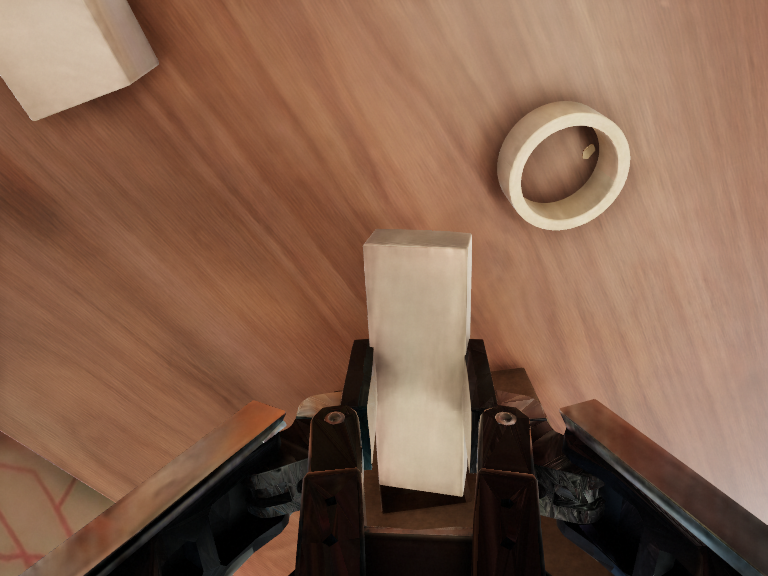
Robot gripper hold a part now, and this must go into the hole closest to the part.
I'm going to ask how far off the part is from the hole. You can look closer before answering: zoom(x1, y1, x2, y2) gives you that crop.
zoom(290, 160, 660, 530)
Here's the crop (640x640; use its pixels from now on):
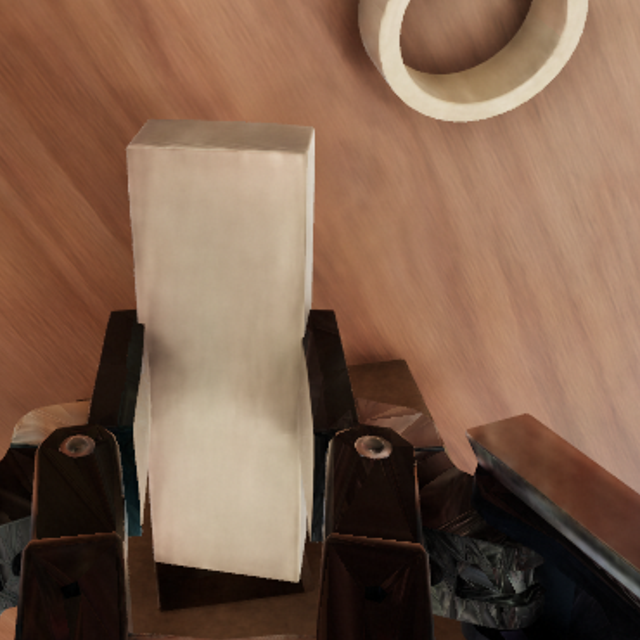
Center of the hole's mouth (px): [230, 564]
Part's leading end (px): [231, 546]
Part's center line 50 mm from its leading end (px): [224, 339]
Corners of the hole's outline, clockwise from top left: [151, 540], [297, 521], [315, 591], [158, 612]
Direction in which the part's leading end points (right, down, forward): [0.06, 0.91, 0.42]
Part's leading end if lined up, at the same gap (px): [229, 546]
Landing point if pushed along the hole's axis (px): [232, 565]
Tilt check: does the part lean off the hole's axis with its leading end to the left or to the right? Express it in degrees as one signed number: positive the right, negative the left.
-1
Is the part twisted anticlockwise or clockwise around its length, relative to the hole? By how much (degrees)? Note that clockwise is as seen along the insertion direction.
Clockwise, 18°
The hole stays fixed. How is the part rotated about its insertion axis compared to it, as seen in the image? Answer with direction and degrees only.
clockwise 18 degrees
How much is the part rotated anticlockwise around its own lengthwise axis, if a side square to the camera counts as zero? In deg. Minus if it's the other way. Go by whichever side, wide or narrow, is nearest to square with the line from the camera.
-11
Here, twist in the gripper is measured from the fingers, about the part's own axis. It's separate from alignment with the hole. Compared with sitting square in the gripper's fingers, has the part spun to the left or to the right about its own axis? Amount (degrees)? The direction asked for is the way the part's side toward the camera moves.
Left, 10°
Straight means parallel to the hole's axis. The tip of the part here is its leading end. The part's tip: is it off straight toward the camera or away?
Toward, by 9°.
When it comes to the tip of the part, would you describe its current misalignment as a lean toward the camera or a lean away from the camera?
Toward
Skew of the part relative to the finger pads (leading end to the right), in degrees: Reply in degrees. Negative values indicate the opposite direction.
1
